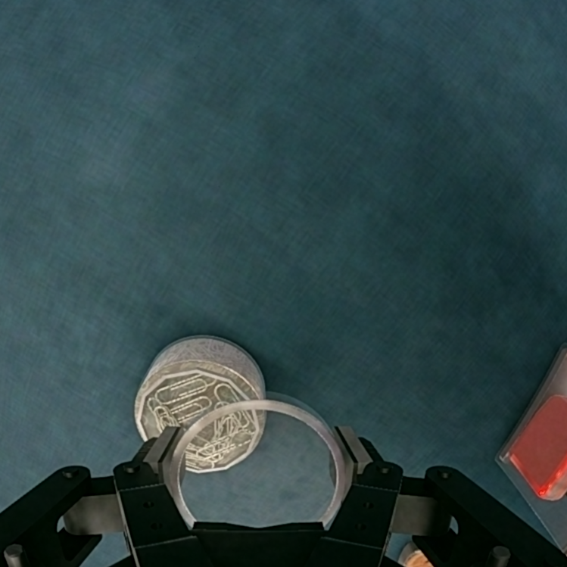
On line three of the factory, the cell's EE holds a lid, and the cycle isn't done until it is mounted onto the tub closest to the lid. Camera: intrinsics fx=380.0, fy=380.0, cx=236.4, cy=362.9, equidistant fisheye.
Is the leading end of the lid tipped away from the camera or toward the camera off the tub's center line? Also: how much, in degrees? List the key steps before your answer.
Leading end at (257,469)
10 mm back along its center line: (257,482)
If it were straight, that would be at (258,488)
The difference has a component of 4.8 px toward the camera
At about 2.1 px/mm, that's 4.8 / 2.1 = 2.3 mm
Its rear end leans asin(2.3 / 10) = 13° that way, so its leading end points away from the camera
Final answer: Away, 13 deg

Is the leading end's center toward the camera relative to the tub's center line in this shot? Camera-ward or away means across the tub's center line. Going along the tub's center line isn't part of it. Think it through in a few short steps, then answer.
Leading end at (257,469), tub at (197,425)
Gap along the axis ≈ 29.6 mm
Pushed straight on, it lands at (257,425)
Its miss has a component of 6.7 px toward the camera
Scale that way ≈ 1.89 px/mm
Offset = 6.7 / 1.89 = 3.5 mm
Final answer: Yes
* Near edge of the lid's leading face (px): (269,391)
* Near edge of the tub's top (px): (200,370)
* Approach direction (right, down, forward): [0.04, -0.41, 0.91]
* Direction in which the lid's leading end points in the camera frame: [0.05, -0.19, 0.98]
